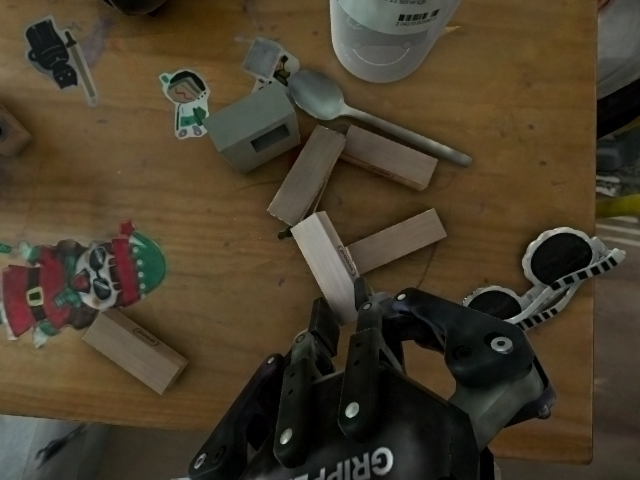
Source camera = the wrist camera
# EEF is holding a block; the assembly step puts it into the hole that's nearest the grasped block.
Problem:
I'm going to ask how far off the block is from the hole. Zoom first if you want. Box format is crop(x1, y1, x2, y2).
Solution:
crop(160, 60, 460, 360)
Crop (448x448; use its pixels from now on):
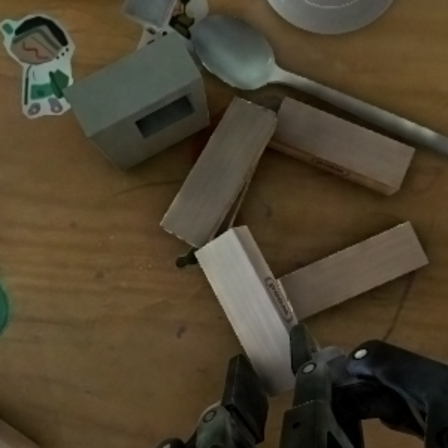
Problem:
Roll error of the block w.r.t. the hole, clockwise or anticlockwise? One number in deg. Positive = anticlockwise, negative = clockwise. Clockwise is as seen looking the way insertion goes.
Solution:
30.8
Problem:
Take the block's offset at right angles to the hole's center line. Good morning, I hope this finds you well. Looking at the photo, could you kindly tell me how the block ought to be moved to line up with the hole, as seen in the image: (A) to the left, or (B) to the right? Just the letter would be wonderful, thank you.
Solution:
B
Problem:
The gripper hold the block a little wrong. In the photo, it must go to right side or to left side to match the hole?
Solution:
Right side
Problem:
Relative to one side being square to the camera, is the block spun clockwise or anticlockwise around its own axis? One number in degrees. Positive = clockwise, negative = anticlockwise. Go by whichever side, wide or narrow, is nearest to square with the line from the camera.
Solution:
-29.6
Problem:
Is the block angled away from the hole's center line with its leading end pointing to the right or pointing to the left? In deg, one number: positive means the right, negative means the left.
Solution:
1.0
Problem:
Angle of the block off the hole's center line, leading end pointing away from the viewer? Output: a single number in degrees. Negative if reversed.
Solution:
0.9
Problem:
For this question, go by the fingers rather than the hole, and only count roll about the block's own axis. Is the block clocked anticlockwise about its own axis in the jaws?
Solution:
Yes
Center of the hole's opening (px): [166, 116]
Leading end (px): [220, 238]
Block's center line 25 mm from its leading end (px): [244, 285]
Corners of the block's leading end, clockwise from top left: [193, 252], [232, 227], [246, 224], [209, 248]
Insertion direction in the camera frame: [-0.48, -0.87, 0.06]
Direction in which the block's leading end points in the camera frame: [-0.47, -0.88, 0.08]
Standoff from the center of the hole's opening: 66 mm
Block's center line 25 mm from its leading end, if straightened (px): [245, 285]
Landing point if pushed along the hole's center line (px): [154, 119]
